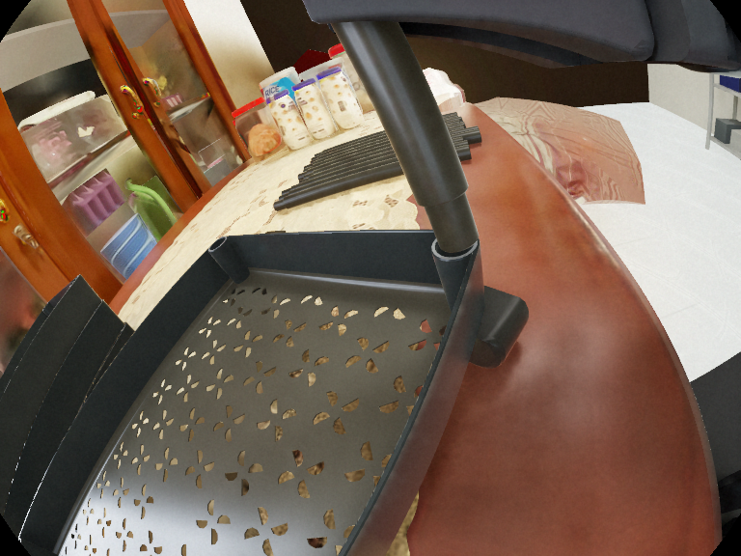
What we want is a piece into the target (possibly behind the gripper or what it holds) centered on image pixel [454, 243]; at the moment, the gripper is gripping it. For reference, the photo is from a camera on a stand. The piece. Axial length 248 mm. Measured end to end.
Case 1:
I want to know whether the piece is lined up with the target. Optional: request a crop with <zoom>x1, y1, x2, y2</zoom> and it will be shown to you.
<zoom>370, 100, 590, 320</zoom>
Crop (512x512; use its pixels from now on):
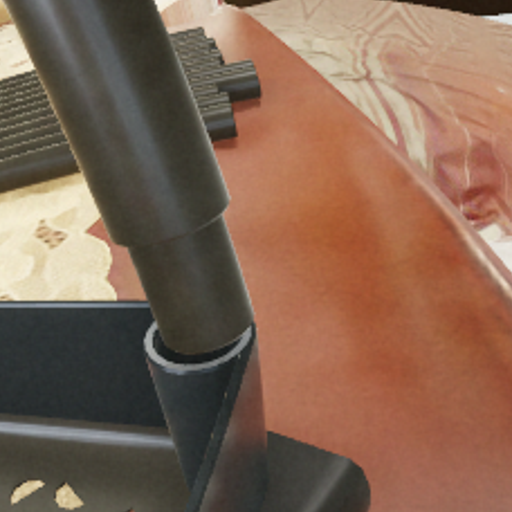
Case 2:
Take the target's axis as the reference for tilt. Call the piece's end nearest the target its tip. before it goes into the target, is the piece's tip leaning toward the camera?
yes
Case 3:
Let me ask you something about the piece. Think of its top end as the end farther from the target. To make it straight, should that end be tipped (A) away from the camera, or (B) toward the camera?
B
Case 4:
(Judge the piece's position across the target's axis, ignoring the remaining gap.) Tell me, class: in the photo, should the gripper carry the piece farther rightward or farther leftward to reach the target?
It should carry it farther leftward.
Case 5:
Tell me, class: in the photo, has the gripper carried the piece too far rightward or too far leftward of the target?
It has carried it too far rightward.
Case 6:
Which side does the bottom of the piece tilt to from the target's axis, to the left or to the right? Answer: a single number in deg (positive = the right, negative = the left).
5.9
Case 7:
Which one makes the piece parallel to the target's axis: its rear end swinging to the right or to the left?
Right
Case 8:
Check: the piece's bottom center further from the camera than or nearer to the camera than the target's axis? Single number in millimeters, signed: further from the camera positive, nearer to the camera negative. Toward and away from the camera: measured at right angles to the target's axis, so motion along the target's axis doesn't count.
-8.7
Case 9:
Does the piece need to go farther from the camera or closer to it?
Farther from the camera, by 8.7 mm.
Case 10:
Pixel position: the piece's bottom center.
[209, 329]
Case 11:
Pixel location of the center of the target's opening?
[197, 333]
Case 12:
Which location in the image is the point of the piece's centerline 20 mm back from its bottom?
[162, 199]
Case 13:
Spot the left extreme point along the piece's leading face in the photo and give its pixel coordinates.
[164, 343]
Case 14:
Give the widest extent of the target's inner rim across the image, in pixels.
88 px
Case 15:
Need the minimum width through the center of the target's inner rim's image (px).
54 px
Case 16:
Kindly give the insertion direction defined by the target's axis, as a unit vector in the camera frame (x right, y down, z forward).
[0.34, 0.71, 0.62]
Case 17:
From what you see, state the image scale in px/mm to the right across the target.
6.3
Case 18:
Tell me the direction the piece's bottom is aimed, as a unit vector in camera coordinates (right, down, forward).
[0.42, 0.79, 0.45]
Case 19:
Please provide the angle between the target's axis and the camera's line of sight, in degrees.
52.7°
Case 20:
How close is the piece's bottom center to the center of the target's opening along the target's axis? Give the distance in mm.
7.0 mm
